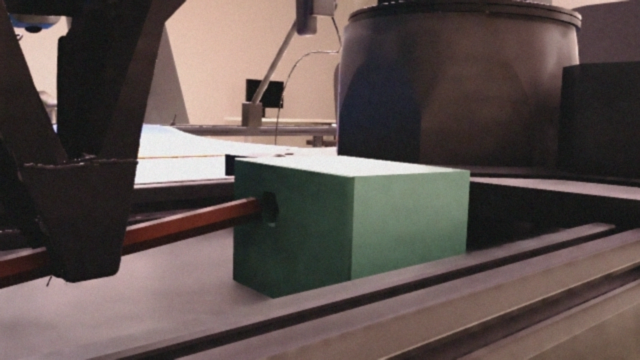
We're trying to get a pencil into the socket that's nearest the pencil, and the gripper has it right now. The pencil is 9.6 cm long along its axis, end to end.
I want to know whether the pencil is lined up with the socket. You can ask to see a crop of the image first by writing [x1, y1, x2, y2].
[110, 120, 290, 300]
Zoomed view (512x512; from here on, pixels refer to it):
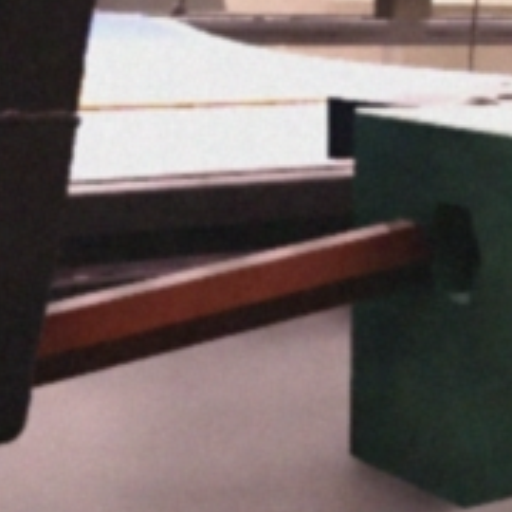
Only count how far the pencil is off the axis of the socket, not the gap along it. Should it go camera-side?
Yes.
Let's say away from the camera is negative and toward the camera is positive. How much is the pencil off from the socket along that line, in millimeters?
-4.3 mm
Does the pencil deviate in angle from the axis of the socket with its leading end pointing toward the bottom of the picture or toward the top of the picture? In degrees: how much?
up, 8.3°
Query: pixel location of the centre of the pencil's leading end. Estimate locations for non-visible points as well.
(417,250)
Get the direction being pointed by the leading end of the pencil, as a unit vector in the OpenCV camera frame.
[0.78, -0.18, 0.59]
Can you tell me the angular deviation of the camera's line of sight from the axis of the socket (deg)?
57.9°
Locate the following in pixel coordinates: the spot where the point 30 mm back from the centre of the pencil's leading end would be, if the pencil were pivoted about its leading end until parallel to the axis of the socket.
(129,273)
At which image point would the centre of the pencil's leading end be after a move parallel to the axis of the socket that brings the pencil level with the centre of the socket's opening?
(429,249)
